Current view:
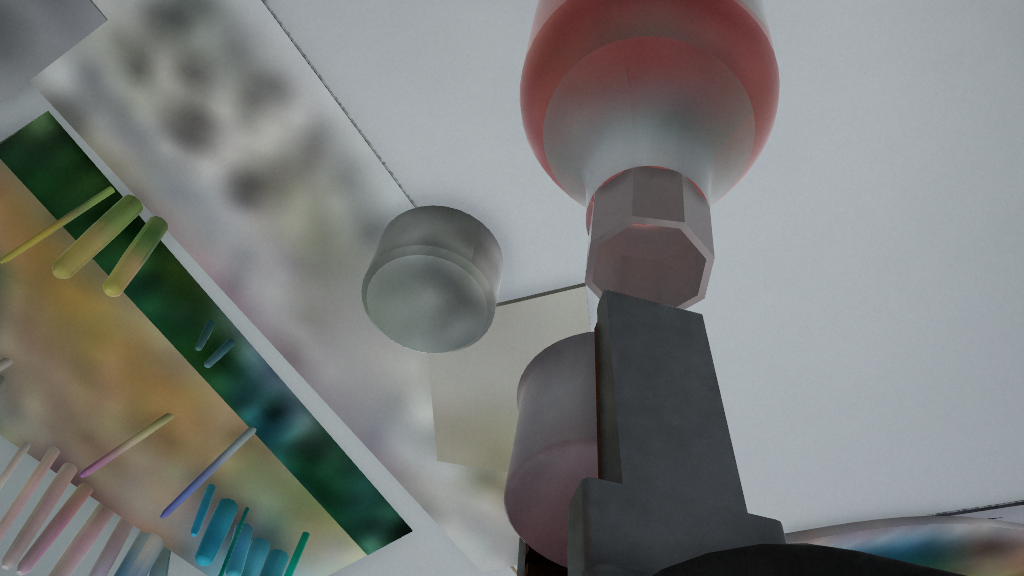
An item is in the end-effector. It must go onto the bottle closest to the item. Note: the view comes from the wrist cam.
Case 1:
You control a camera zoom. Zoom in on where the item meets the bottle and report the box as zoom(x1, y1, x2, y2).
zoom(330, 80, 800, 550)
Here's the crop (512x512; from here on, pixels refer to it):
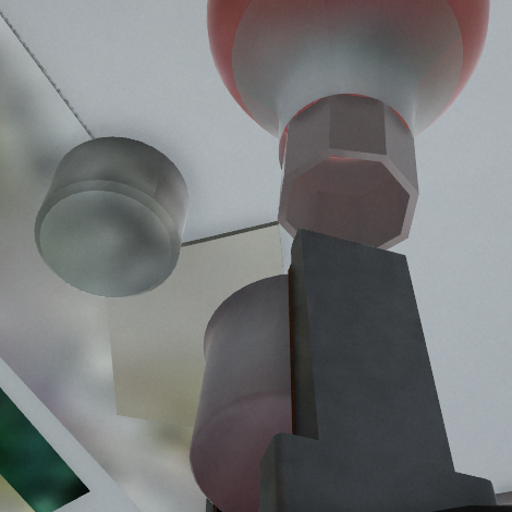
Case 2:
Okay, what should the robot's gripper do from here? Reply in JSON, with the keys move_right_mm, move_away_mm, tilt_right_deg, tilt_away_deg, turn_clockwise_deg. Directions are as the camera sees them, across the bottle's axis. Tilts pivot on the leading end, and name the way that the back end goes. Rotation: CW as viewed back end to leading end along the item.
{"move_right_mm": 5.3, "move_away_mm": -4.2, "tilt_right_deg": 1, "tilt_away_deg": 0, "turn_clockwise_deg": 0}
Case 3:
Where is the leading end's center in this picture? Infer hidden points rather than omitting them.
x=308, y=355
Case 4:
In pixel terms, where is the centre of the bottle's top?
x=346, y=207
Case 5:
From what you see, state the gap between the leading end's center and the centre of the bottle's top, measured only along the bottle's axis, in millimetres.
32.4 mm
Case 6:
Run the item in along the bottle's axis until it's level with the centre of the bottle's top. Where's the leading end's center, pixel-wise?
x=314, y=226
